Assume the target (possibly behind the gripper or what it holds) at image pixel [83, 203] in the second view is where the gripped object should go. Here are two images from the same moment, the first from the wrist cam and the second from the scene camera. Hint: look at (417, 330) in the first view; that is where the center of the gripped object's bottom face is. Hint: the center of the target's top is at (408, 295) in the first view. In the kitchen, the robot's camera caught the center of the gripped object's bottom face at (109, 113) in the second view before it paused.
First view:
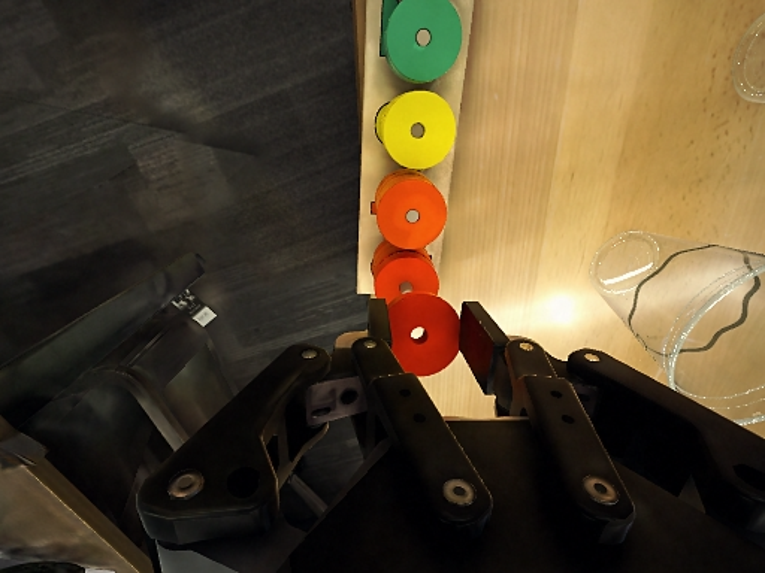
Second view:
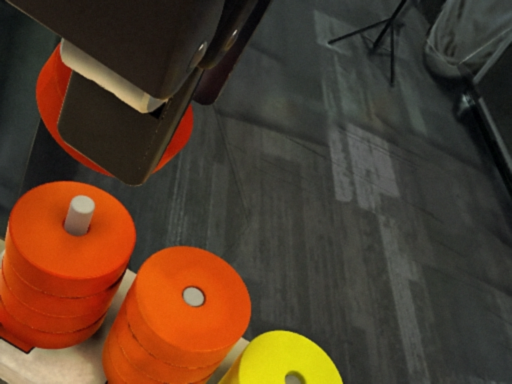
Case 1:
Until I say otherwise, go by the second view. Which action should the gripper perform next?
Swing the gripped object's tail end 16.2 degrees to the left and 7.6 degrees away from the viewer, pivoting on its leading end. Shift the gripped object 0.6 mm to the right. Then guide it straight on.
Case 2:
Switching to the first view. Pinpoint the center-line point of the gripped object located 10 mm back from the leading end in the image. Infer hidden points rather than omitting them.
(421, 336)
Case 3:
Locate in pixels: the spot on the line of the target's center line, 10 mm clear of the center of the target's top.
(410, 304)
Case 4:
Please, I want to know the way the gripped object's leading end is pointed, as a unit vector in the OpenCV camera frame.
[-0.09, -0.12, 0.99]
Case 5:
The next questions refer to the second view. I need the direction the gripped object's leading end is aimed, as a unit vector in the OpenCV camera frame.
[-0.63, 0.45, 0.64]
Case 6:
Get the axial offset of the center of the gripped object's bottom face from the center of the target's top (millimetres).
34.9 mm
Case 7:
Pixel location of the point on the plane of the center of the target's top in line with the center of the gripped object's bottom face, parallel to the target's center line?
(81, 203)
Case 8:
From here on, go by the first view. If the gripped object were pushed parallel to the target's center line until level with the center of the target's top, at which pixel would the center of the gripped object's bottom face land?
(408, 296)
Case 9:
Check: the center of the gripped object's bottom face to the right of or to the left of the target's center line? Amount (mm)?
Right, 0.1 mm
